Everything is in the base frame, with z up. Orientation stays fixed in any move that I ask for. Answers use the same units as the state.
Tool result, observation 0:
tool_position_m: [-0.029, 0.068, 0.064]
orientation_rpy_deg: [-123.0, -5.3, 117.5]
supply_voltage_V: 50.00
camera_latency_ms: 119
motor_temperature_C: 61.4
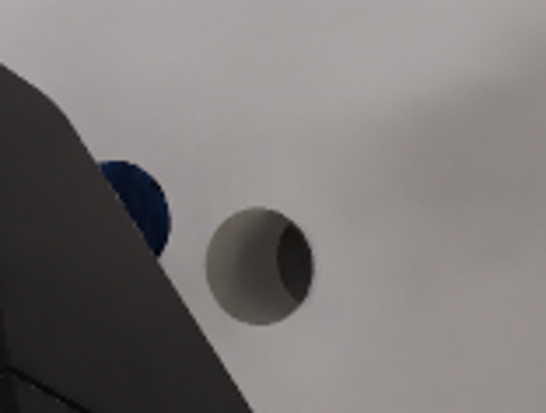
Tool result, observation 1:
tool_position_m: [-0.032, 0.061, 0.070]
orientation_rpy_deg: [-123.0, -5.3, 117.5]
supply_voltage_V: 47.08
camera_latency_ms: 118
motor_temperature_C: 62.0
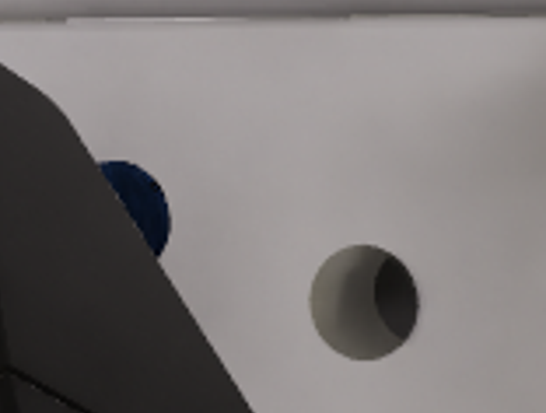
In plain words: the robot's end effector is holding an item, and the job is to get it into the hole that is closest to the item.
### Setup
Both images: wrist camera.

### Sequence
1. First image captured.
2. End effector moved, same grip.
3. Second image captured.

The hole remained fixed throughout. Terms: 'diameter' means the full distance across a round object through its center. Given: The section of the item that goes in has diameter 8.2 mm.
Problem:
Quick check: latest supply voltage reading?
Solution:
47.08 V

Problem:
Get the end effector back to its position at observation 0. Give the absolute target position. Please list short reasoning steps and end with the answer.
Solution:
Now at [-0.032, 0.061, 0.070]
Move by [0.003, 0.007, -0.006]
x: -0.032 + 0.003 = -0.029
y: 0.061 + 0.007 = 0.068
z: 0.070 - 0.006 = 0.064
So: [-0.029, 0.068, 0.064]
